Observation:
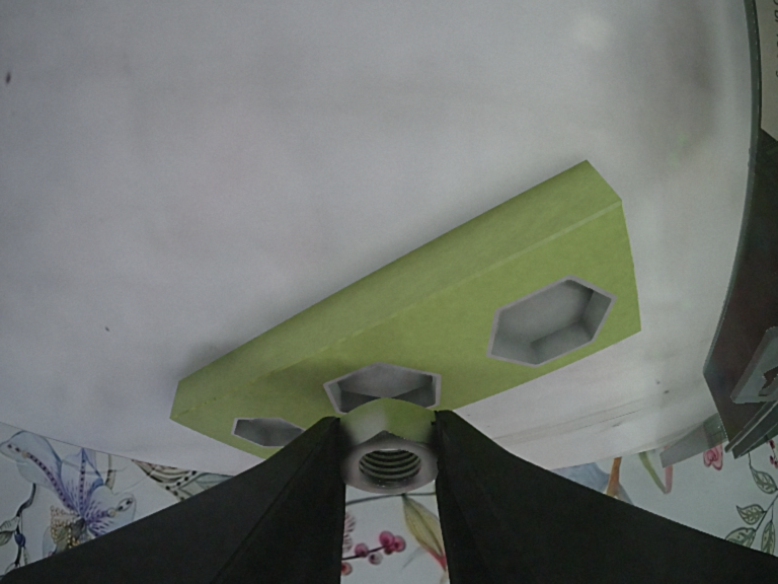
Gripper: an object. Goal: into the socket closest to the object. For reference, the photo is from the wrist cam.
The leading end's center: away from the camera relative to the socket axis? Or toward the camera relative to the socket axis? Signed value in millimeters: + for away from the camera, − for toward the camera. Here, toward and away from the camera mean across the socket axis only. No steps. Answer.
-3.0

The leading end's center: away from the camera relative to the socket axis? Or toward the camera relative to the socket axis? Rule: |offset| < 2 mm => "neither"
Toward

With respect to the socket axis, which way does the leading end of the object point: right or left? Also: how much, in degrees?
Right, 1°

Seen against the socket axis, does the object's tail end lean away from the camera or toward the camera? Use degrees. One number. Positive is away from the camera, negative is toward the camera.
-17

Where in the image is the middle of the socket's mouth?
(384, 395)

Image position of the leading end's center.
(388, 430)

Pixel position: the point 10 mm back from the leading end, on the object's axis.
(389, 463)

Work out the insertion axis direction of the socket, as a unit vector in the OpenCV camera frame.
[-0.06, -0.73, 0.68]

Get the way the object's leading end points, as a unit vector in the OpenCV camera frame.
[-0.03, -0.50, 0.87]

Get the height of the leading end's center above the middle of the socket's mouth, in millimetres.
11.4 mm

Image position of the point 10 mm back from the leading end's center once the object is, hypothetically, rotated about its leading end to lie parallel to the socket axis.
(390, 468)

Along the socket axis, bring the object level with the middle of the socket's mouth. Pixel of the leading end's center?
(385, 390)

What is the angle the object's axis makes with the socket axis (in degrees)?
17°
